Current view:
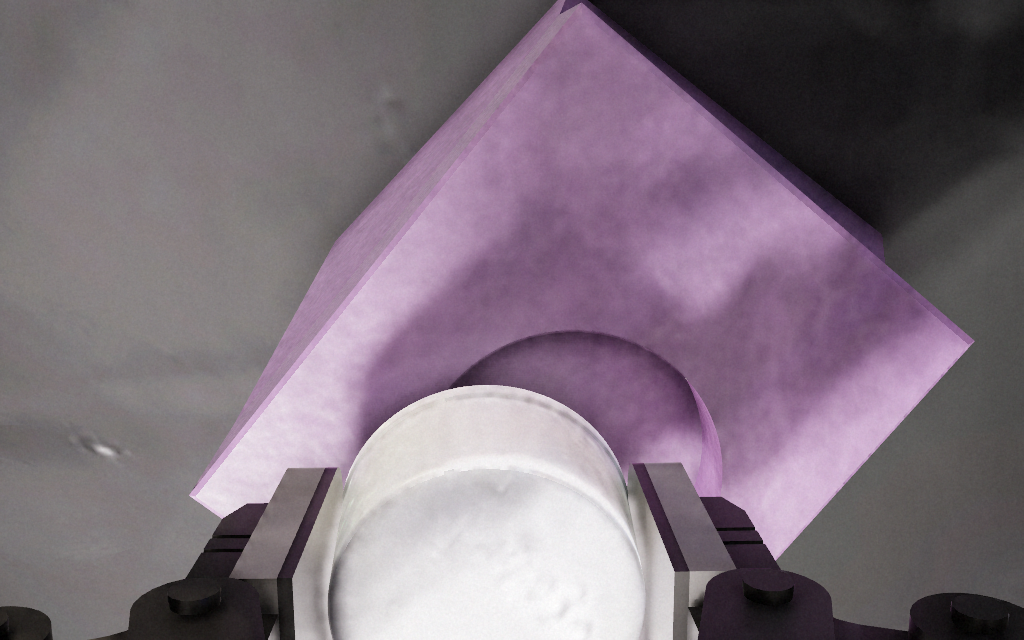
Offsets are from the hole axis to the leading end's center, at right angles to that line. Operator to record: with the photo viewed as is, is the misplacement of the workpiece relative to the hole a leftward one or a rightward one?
Leftward
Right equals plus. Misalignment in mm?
-12.7 mm
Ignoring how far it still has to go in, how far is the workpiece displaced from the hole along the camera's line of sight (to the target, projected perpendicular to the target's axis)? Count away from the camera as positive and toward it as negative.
+1.1 mm
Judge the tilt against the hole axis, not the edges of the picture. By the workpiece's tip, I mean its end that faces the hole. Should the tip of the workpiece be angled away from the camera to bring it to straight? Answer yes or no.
yes
